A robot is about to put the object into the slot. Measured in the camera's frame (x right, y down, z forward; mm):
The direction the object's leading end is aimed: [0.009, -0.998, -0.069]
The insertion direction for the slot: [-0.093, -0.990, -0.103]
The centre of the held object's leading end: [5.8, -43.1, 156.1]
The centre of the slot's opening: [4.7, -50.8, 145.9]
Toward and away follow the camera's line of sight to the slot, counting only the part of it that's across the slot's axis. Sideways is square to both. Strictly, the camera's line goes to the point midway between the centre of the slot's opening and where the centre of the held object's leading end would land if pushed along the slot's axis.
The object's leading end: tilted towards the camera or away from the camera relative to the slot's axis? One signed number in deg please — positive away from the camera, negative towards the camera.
+2

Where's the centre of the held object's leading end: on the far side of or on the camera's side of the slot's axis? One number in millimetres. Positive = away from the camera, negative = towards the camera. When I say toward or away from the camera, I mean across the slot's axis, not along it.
+9.3

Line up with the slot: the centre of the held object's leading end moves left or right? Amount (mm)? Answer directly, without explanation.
right, 0.3 mm
